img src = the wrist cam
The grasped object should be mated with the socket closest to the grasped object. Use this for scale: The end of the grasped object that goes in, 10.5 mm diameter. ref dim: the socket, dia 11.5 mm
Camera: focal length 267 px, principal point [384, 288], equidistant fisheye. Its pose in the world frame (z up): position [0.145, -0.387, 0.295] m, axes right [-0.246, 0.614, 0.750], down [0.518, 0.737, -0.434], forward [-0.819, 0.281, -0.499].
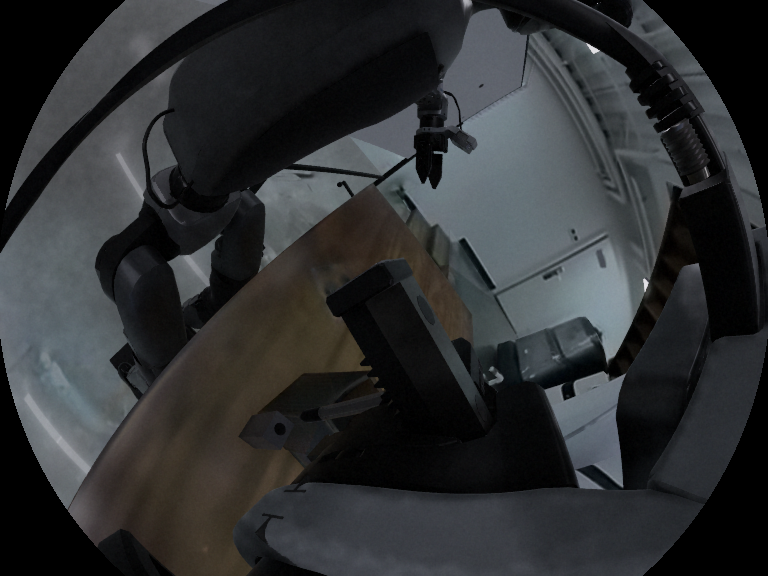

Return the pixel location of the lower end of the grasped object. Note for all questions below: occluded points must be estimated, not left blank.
[300, 417]
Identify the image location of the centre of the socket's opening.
[280, 429]
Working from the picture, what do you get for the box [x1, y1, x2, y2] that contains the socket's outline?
[274, 422, 285, 435]
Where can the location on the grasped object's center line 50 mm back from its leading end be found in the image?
[340, 409]
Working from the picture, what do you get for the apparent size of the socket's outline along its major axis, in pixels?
13 px
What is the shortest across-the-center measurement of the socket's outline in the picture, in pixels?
11 px
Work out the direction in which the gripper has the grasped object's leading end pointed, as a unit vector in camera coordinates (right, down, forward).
[-0.74, 0.44, 0.51]
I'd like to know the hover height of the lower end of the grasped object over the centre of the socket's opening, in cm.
3.39 cm
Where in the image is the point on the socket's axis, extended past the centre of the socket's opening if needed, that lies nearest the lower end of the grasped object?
[300, 427]
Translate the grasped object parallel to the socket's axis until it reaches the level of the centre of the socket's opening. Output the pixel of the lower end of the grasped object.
[280, 420]
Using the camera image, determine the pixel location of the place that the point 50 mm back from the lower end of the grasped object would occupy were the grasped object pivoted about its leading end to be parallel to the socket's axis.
[341, 410]
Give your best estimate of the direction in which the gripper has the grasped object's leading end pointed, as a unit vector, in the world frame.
[0.00, 0.02, -1.00]
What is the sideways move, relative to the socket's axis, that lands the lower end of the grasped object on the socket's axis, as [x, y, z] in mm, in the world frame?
[7.0, 3.7, 0.0]
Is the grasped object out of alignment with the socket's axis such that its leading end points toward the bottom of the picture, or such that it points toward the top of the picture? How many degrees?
0 degrees
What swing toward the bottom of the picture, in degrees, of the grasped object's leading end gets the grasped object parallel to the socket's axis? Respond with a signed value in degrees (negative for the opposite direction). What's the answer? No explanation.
0
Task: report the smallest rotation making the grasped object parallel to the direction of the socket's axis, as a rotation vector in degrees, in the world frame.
[-1, 0, 0]
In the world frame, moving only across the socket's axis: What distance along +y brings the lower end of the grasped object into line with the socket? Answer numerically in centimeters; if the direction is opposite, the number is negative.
0.37
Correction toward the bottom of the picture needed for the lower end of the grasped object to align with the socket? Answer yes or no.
yes
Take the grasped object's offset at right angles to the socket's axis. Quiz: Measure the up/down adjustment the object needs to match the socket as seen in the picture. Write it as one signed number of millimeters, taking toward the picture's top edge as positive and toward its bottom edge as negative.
-7.7 mm
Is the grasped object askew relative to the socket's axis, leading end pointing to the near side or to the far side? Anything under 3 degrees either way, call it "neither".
neither
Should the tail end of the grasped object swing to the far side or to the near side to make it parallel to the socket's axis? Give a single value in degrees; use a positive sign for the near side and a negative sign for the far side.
-1
